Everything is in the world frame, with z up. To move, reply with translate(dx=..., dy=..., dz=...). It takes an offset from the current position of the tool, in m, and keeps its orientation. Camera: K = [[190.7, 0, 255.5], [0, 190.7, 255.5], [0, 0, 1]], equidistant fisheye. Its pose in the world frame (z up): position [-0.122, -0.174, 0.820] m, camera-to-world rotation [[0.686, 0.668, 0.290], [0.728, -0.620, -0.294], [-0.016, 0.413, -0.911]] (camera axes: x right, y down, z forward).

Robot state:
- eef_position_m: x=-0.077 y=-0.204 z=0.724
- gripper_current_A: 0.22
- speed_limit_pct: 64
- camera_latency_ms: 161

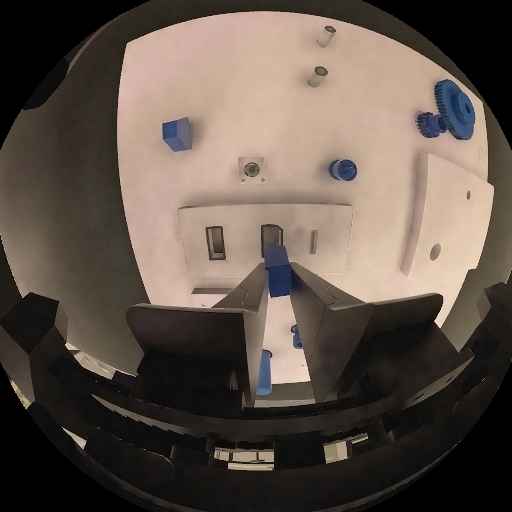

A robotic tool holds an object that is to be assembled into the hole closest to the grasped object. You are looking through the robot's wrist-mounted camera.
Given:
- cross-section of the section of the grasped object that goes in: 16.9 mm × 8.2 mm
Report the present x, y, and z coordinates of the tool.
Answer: x=-0.077 y=-0.204 z=0.724

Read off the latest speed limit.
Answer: 64%
